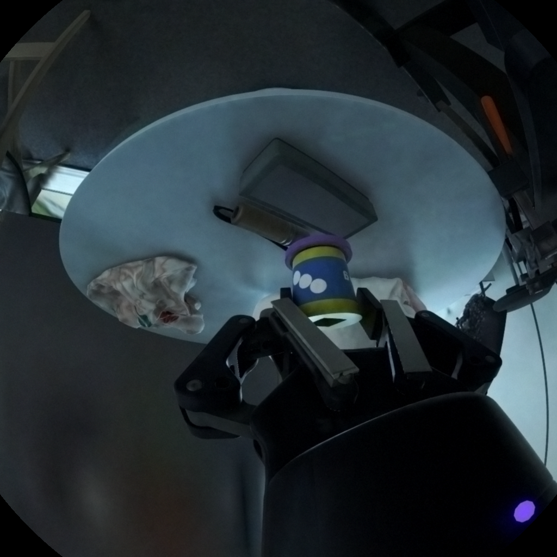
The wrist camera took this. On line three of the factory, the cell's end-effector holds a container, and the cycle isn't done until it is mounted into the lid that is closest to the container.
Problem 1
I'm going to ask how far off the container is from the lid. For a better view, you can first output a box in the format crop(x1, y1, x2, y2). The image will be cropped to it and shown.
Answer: crop(260, 210, 390, 340)
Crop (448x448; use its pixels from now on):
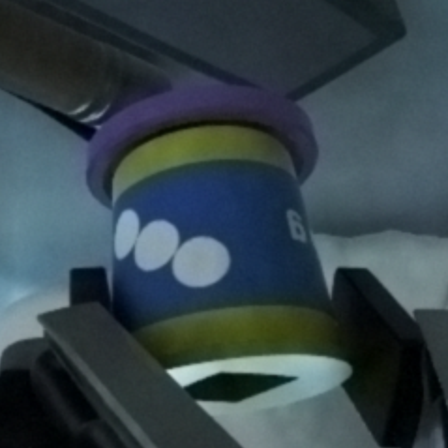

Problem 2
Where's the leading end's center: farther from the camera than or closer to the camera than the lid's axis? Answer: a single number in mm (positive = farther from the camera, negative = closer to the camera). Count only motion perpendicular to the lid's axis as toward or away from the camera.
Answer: -5.7

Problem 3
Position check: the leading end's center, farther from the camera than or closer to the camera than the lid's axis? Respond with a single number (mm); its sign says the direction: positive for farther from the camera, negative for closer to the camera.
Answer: -5.7

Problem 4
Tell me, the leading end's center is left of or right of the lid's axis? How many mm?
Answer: 0.2 mm left

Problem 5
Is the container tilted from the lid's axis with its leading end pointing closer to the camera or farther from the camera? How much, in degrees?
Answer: 1 degree closer
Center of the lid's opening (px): (203, 174)
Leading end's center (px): (201, 170)
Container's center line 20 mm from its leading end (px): (213, 258)
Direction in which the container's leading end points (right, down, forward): [-0.05, -0.91, 0.41]
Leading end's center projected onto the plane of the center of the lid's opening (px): (200, 162)
